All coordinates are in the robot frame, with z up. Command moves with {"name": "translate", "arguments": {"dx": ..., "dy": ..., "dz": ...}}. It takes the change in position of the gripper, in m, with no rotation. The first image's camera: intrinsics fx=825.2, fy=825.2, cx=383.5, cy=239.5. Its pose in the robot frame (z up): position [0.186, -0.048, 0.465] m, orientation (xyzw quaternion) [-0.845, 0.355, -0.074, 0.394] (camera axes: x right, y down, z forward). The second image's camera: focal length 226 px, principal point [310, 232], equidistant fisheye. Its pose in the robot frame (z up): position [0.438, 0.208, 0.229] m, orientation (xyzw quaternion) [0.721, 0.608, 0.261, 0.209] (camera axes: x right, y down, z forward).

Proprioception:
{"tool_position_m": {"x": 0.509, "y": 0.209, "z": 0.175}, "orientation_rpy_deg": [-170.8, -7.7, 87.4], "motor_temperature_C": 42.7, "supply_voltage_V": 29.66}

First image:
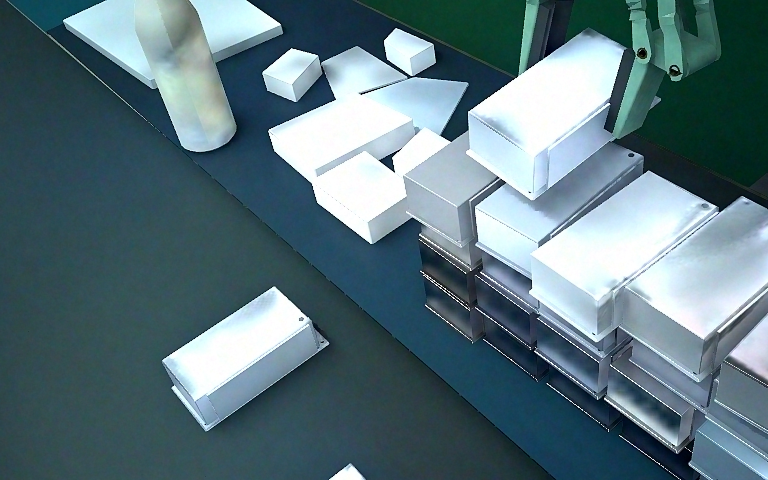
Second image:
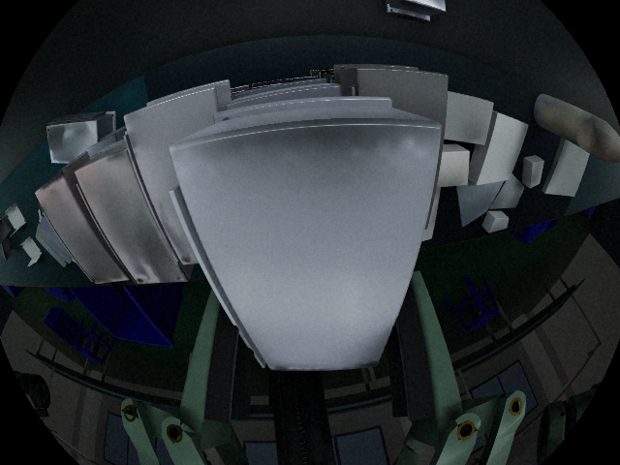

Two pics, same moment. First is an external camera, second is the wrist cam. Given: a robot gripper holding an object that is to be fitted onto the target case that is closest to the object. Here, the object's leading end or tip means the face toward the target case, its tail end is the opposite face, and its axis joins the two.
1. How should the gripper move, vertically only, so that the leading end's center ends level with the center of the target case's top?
{"name": "translate", "arguments": {"dx": 0.000, "dy": 0.000, "dz": -0.036}}

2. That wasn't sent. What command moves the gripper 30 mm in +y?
{"name": "translate", "arguments": {"dx": 0.000, "dy": 0.030, "dz": 0.000}}

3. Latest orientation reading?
[-170.8, -7.7, 87.4]
